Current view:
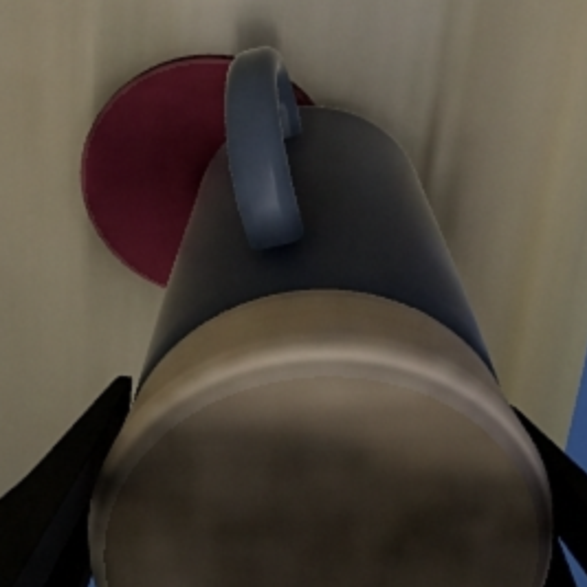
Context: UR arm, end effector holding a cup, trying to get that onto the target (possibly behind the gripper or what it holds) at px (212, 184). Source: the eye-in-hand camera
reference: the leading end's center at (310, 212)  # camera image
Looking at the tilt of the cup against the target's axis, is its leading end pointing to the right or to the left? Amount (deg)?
0°

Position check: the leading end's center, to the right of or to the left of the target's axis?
Right

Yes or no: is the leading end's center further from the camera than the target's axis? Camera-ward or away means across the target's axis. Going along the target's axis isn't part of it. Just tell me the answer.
Yes

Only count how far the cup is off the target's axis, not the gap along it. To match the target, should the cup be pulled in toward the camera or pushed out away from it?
Pulled in

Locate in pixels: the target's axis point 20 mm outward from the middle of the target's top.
(202, 216)

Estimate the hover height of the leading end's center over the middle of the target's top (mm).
1.8 mm

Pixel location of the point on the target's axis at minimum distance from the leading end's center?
(211, 187)

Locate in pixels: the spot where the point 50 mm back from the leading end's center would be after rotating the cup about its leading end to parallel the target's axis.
(314, 315)

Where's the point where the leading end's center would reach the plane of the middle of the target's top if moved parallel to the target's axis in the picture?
(310, 209)

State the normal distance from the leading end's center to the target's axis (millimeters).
36.1 mm
